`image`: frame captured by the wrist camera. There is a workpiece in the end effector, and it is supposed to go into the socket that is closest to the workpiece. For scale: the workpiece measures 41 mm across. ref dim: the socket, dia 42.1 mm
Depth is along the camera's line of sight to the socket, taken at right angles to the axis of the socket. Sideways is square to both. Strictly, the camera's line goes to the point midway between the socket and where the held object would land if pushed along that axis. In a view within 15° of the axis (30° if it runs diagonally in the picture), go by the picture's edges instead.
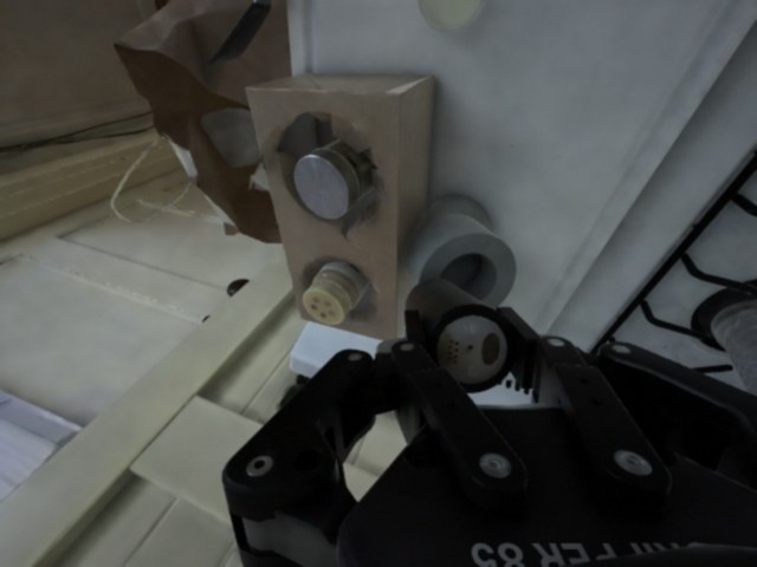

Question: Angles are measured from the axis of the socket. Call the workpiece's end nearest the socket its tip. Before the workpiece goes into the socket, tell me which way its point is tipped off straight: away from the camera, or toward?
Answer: Away
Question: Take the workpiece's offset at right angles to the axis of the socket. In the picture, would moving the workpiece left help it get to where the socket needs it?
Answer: No
